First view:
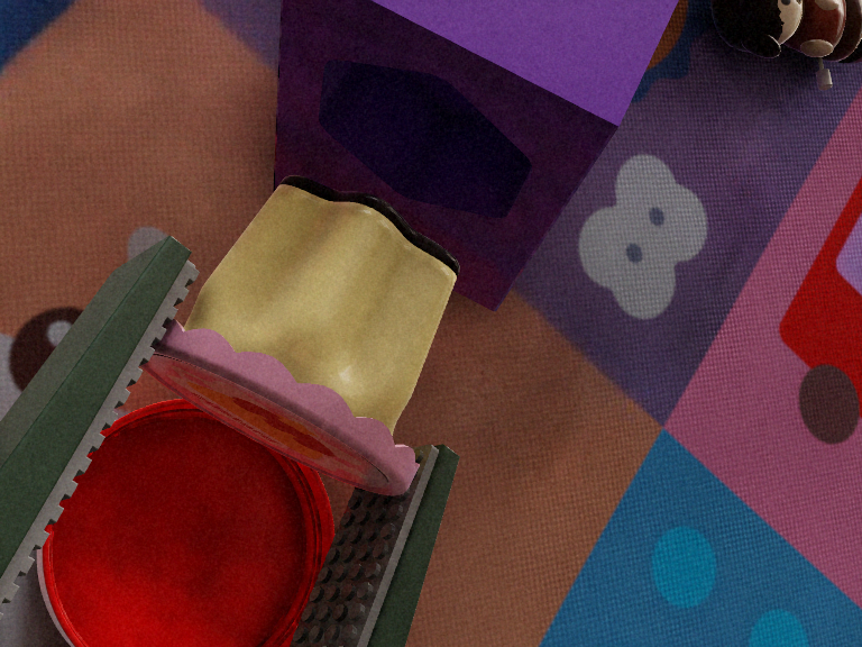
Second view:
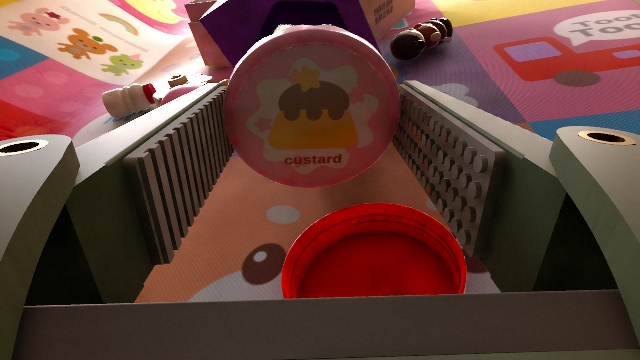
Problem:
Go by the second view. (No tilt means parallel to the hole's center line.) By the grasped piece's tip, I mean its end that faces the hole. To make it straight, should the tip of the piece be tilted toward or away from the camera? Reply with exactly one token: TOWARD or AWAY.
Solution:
AWAY

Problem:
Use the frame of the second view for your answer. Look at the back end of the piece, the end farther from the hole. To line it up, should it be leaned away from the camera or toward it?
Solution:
Toward it

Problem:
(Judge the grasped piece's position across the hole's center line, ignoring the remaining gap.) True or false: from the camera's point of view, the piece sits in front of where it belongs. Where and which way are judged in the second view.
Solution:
True

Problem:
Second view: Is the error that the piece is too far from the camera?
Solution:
No
